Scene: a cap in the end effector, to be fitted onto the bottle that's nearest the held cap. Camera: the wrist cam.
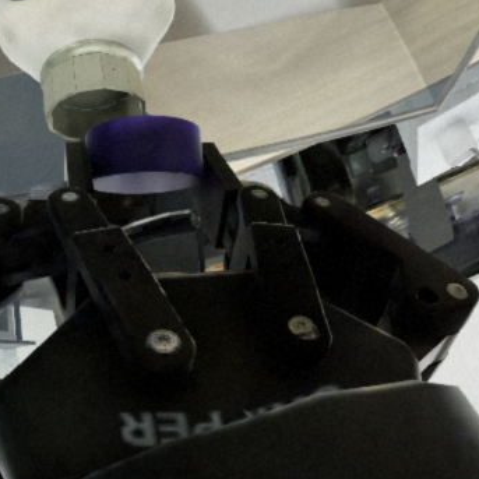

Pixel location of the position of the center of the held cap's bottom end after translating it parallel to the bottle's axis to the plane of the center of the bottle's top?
(138, 113)

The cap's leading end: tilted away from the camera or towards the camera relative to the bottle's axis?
towards

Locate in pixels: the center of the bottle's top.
(96, 116)

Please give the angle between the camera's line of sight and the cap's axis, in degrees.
74 deg

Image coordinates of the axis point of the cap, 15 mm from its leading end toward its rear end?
(144, 176)

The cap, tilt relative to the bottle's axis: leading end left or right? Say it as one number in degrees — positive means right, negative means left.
6

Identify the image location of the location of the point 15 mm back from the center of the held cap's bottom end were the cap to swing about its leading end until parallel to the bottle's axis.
(149, 172)

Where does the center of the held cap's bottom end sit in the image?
(142, 134)
